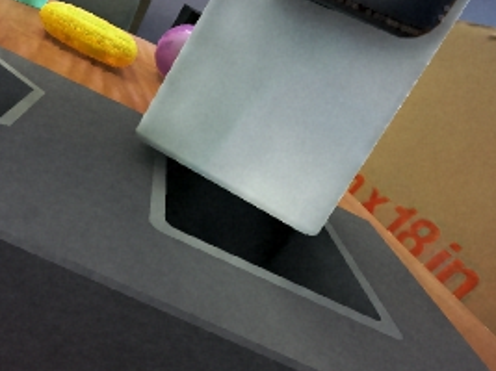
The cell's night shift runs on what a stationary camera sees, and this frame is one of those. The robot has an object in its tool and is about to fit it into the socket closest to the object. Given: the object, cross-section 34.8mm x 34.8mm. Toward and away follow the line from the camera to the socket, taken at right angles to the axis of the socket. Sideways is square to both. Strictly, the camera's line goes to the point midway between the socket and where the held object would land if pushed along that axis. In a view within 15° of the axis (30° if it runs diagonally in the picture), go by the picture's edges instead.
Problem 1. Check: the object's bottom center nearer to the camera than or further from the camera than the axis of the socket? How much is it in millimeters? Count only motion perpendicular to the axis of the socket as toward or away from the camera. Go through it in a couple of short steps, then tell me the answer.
Bottom at (230, 161), socket at (254, 211)
Gap along the axis ≈ 2.4 mm
Pushed straight in, it lands at (224, 170)
Its miss has a component of 18.9 px further from the camera
Scale that way ≈ 1.72 px/mm
Offset = 18.9 / 1.72 = 11.0 mm
Answer: 11.0 mm further
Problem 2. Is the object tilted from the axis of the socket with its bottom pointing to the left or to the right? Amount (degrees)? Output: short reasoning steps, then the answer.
Bottom at (230, 161)
20 mm back along its center line: (283, 72)
If it were straight, that would be at (285, 73)
The difference has a component of 2.2 px to the left
At about 5.49 px/mm, that's 2.2 / 5.49 = 0.4 mm
Its top leans asin(0.4 / 20) = 1° that way, so its bottom points to the right
Answer: 1 degree right
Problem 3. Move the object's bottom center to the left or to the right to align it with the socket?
right
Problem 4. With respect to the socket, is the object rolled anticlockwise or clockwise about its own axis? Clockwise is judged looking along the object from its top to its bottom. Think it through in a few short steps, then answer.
Across its bottom, its midline runs from (157, 120) to (309, 204)
Matched to the socket, that would run from (153, 126) to (305, 195)
So it's rolled about 16° clockwise
Answer: clockwise
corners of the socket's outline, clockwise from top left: (166, 136), (310, 204), (385, 324), (164, 223)
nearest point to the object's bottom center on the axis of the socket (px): (261, 201)
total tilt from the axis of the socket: 1 degree
